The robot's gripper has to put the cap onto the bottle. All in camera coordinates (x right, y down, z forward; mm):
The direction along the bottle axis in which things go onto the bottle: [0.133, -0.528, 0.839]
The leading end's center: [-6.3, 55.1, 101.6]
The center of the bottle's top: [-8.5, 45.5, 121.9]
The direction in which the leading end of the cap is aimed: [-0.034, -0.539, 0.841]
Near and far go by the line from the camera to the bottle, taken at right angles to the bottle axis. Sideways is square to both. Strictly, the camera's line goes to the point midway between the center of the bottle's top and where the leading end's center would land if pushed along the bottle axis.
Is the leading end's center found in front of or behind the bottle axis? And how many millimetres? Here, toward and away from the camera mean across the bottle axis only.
3.4 mm in front
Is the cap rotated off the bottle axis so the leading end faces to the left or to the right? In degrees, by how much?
10 deg left
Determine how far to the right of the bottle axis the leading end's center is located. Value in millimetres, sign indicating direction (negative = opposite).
4.7
